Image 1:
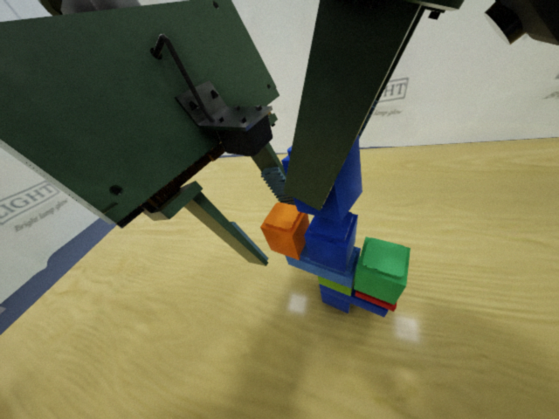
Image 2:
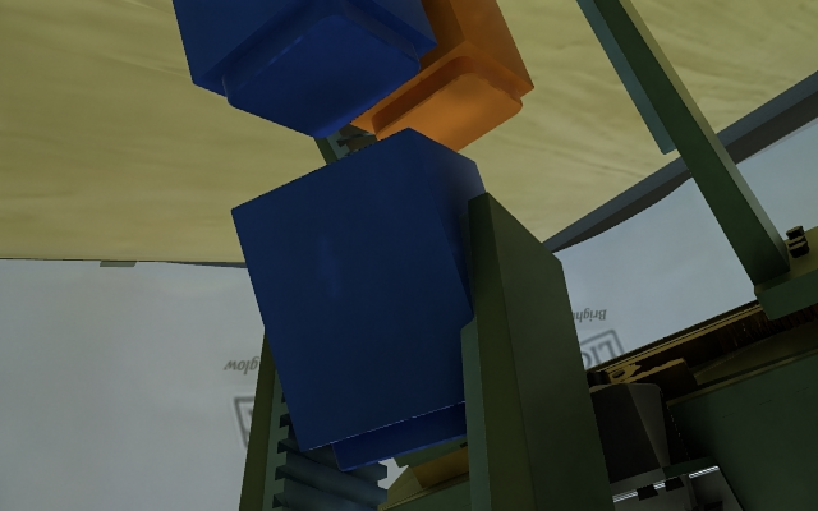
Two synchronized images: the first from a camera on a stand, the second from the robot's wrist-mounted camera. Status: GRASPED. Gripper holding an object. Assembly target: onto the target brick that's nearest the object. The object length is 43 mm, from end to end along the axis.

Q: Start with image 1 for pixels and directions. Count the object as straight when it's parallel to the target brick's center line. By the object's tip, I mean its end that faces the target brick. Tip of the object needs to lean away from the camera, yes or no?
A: Yes

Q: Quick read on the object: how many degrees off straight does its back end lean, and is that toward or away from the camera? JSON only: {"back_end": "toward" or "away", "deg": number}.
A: {"back_end": "away", "deg": 8}

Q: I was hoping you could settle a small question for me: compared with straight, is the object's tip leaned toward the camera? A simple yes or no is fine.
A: Yes

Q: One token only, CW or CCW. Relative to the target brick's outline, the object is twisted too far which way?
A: CW

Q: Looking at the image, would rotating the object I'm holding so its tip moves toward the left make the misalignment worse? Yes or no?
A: No

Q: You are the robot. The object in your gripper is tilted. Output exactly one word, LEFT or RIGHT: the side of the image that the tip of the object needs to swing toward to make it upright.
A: LEFT

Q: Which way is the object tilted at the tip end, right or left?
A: Right
